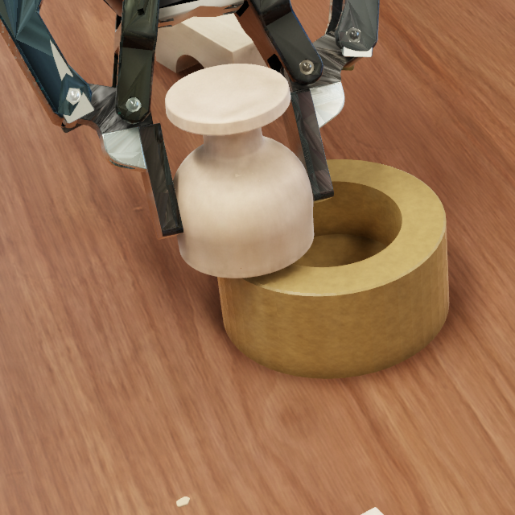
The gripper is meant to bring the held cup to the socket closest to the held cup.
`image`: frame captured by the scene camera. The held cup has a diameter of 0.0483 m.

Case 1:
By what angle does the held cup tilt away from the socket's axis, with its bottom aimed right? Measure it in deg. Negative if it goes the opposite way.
1
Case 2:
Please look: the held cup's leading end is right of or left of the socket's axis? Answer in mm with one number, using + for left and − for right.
28
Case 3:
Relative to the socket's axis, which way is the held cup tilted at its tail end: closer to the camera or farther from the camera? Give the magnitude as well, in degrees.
farther, 3 degrees
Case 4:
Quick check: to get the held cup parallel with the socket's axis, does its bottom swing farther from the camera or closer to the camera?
farther
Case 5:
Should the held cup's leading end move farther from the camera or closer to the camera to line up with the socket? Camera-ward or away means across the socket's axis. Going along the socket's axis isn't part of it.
farther
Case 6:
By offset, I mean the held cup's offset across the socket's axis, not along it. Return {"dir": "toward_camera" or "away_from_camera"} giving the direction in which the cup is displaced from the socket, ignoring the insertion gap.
{"dir": "toward_camera"}
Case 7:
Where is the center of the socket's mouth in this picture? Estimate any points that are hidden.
(328, 222)
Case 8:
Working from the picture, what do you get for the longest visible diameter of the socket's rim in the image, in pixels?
147 px
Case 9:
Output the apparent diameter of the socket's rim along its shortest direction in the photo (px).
85 px
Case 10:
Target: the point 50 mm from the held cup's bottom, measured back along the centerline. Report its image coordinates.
(229, 112)
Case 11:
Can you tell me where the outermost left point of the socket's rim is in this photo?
(254, 230)
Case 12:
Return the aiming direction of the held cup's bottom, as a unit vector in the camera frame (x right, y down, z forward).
[0.11, 0.83, 0.54]
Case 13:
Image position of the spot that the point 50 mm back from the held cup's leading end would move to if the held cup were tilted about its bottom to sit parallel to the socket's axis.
(231, 116)
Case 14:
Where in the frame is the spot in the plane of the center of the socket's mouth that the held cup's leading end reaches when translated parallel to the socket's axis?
(247, 246)
